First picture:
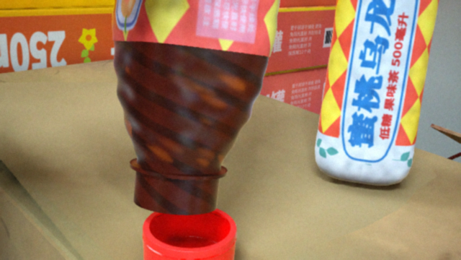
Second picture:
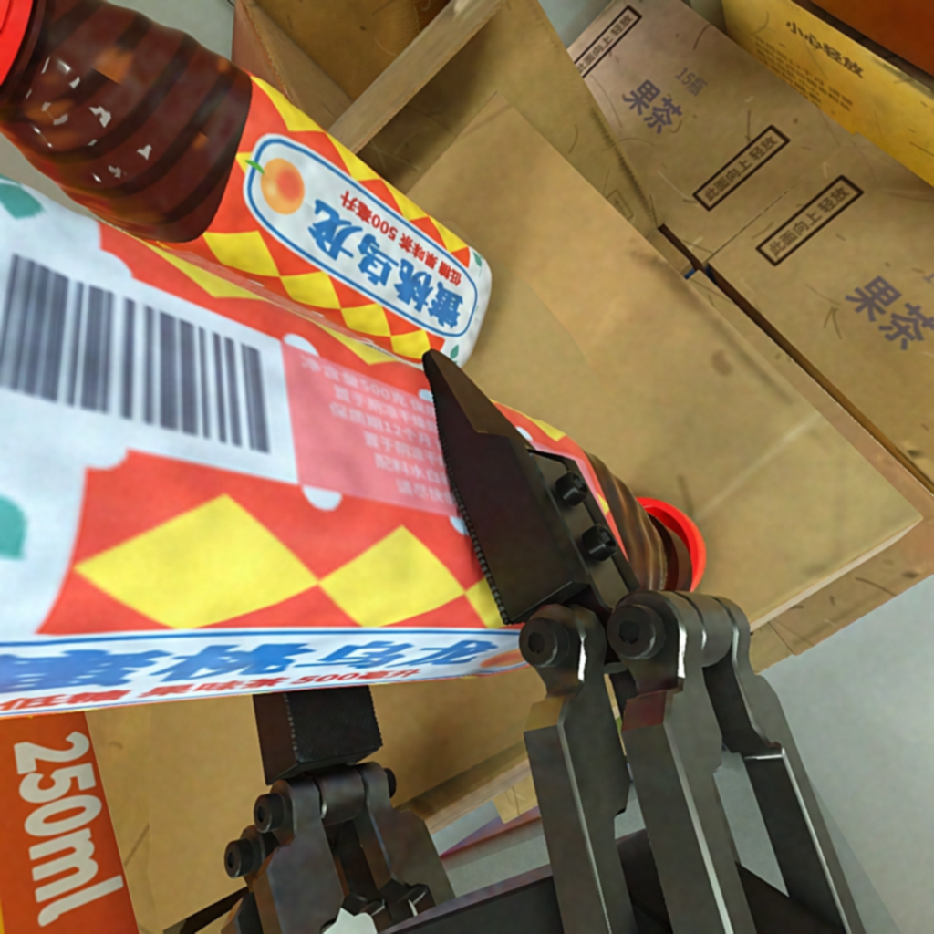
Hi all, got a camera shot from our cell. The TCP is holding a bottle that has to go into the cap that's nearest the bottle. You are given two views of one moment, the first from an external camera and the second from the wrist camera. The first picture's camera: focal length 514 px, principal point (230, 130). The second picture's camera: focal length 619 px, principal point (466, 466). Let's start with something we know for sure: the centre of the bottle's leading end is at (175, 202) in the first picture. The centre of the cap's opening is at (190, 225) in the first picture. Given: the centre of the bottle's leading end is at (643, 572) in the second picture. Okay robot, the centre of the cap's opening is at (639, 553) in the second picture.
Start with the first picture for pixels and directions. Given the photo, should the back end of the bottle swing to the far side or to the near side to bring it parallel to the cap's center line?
Near side
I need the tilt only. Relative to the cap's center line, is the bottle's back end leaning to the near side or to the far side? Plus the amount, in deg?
Far side, 13°
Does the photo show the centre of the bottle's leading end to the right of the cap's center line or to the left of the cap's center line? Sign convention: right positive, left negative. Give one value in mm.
-6.3
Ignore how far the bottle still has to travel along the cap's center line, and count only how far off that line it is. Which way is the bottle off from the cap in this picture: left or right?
left
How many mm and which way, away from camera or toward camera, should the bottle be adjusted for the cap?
5.0 mm away from the camera.
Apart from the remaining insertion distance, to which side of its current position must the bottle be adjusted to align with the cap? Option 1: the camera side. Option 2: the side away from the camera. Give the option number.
2
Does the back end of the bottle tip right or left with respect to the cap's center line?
Right
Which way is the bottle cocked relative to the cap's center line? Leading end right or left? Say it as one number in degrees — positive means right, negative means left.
-4
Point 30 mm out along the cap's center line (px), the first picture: (192, 160)
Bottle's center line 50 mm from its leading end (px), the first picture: (187, 79)
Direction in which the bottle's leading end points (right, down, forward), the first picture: [-0.10, 0.99, 0.11]
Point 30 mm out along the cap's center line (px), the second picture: (612, 550)
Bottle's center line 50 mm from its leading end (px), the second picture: (552, 557)
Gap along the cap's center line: 13.4 mm
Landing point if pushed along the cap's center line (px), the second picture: (653, 572)
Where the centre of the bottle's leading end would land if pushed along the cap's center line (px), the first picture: (174, 231)
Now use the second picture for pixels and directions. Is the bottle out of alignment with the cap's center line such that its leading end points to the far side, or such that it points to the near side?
Near side
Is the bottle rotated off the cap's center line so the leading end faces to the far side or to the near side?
Near side
